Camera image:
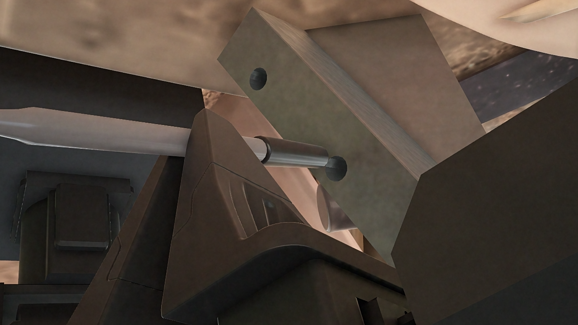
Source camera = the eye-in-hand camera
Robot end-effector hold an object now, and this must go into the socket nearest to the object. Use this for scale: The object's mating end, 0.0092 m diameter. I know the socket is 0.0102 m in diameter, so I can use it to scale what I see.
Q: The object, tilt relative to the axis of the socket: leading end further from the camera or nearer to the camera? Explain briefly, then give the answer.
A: Leading end at (320, 157)
50 mm back along its center line: (245, 149)
If it were straight, that would be at (229, 141)
The difference has a component of 15.4 px nearer to the camera
At about 2.37 px/mm, that's 15.4 / 2.37 = 6.5 mm
Its tail end leans asin(6.5 / 50) = 7° that way, so its leading end points further from the camera
Answer: Further
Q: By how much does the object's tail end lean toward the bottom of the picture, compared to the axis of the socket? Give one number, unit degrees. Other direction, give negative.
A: 2
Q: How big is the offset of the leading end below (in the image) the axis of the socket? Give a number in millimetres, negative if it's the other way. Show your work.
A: Leading end at (320, 157), socket at (336, 168)
Gap along the axis ≈ 13.1 mm
Pushed straight in, it lands at (339, 160)
Its miss has a component of 8.3 px toward the top of the picture
Scale that way ≈ 2.53 px/mm
Offset = 8.3 / 2.53 = 3.3 mm
Answer: -3.3
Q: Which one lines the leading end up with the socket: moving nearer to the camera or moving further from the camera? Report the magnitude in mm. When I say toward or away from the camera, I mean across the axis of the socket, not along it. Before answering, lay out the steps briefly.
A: Leading end at (320, 157), socket at (336, 168)
Gap along the axis ≈ 13.1 mm
Pushed straight in, it lands at (339, 160)
Its miss has a component of 1.7 px nearer to the camera
Scale that way ≈ 2.12 px/mm
Offset = 1.7 / 2.12 = 0.8 mm
Answer: 0.8 mm further
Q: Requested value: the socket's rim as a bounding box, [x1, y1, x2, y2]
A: [325, 155, 347, 181]
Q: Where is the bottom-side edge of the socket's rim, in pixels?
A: (333, 181)
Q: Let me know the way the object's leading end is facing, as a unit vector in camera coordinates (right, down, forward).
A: [0.51, 0.04, 0.86]
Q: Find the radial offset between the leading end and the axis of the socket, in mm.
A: 3.4
